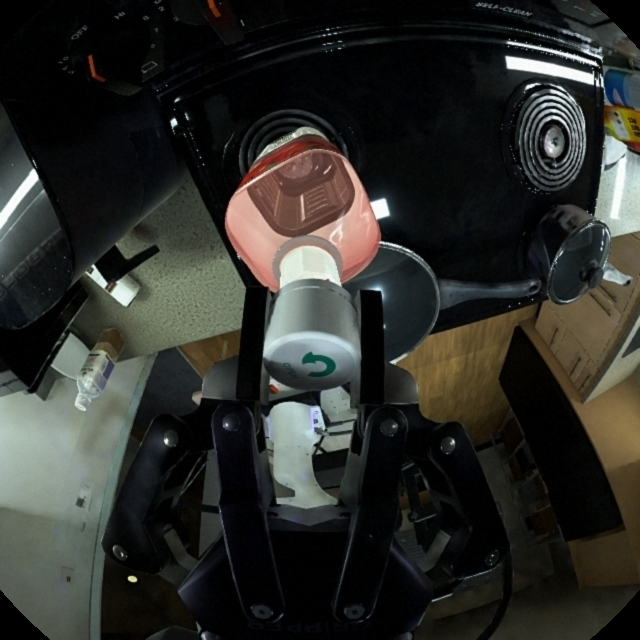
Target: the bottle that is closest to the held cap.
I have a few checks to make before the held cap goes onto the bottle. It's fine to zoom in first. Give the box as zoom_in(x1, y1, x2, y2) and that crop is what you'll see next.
zoom_in(200, 230, 390, 420)
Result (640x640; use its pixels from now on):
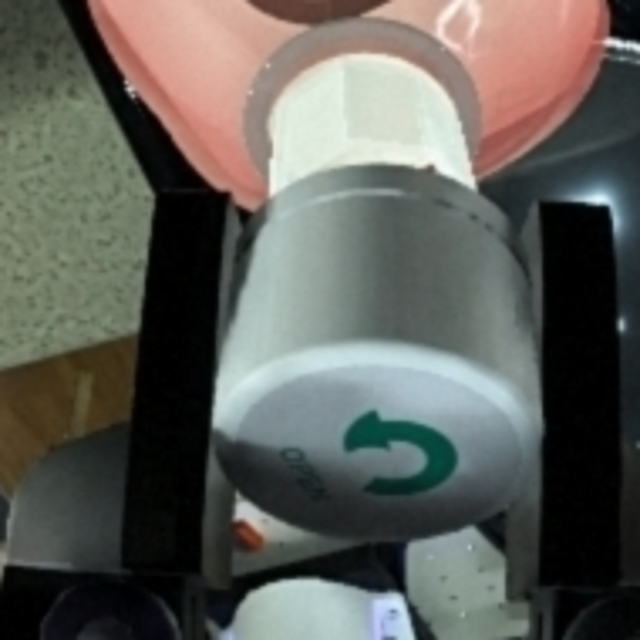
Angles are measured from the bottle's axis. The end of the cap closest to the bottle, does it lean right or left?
It leans right.
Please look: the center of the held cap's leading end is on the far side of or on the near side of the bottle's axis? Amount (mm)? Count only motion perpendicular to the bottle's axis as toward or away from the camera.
4.0 mm to the near side
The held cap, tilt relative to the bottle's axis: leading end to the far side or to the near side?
Near side
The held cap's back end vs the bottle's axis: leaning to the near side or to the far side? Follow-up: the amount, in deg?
3.8° to the far side
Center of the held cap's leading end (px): [381, 282]
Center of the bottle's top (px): [373, 228]
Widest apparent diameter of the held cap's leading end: 297 px
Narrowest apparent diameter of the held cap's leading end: 216 px
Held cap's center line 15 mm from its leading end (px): [378, 392]
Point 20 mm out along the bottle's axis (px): [384, 343]
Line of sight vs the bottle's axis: 36.6°
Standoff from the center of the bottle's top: 14.9 mm
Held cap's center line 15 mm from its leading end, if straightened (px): [390, 384]
